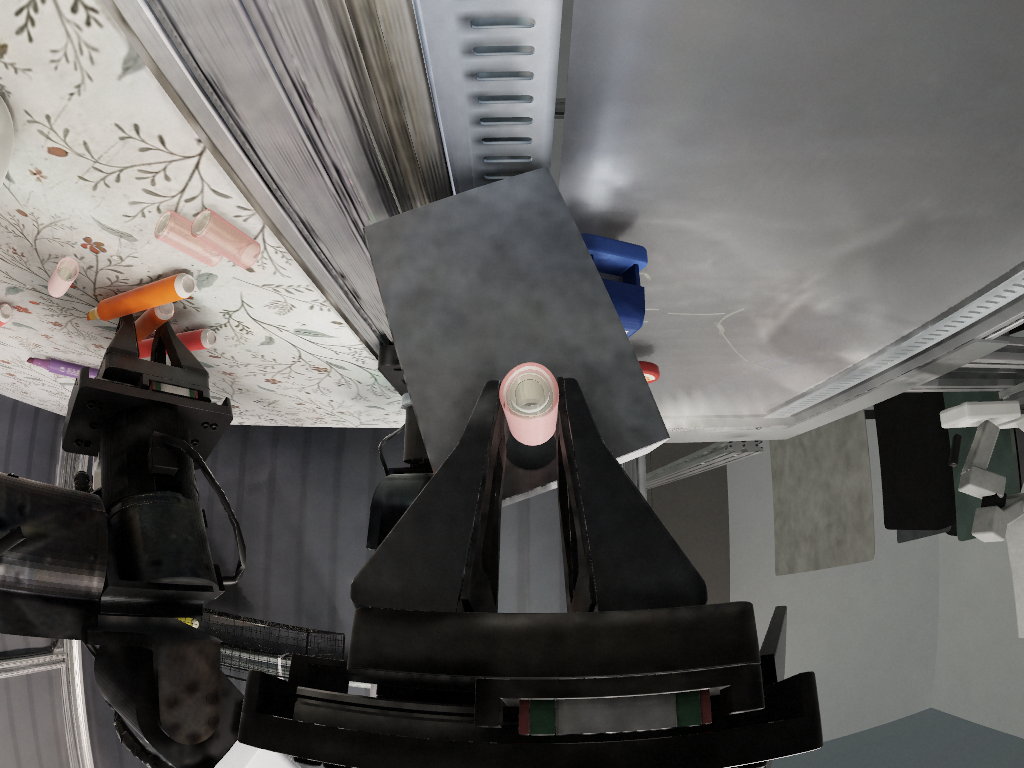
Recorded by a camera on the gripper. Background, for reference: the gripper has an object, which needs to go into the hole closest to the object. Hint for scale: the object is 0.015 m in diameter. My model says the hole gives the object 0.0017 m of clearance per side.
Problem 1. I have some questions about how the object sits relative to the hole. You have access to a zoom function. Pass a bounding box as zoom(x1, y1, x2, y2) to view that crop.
zoom(460, 340, 610, 490)
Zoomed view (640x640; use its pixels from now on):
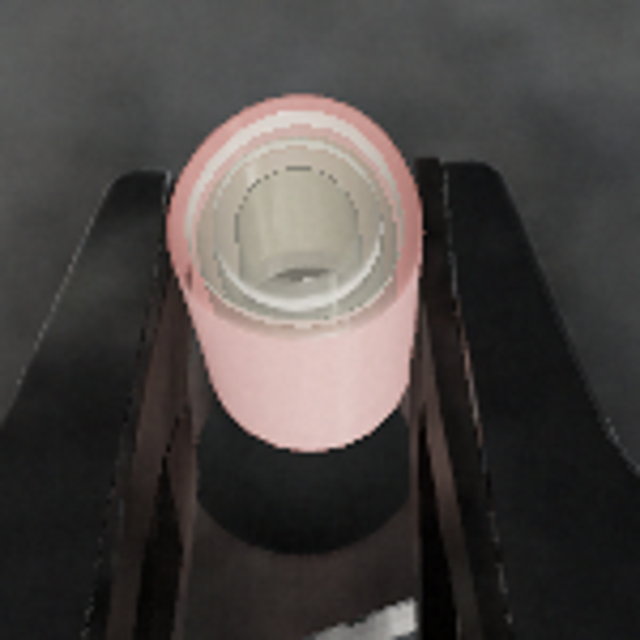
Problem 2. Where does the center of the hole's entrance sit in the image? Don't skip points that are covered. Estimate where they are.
(301, 429)
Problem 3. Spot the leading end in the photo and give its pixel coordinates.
(310, 349)
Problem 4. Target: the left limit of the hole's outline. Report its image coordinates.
(174, 430)
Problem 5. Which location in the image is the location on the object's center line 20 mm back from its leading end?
(303, 281)
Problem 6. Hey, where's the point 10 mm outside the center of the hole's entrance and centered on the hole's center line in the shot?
(299, 406)
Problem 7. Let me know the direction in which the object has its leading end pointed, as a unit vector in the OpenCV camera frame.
[0.06, 0.28, 0.96]
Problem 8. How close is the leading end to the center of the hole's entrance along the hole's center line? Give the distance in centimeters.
Can't tell exactly when looking along the axis: probably 0 to 1.5 cm. A side view would settle it.
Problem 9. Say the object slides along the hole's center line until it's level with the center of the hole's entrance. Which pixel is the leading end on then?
(310, 353)
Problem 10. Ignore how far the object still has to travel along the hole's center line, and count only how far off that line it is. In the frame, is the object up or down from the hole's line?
It's up from the line in the frame.
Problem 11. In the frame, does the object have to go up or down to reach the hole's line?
It has to go down in the frame.
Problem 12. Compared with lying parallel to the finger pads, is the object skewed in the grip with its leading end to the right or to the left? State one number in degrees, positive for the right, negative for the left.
0
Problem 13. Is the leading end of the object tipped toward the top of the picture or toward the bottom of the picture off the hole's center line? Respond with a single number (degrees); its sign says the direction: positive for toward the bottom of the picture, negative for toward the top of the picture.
1
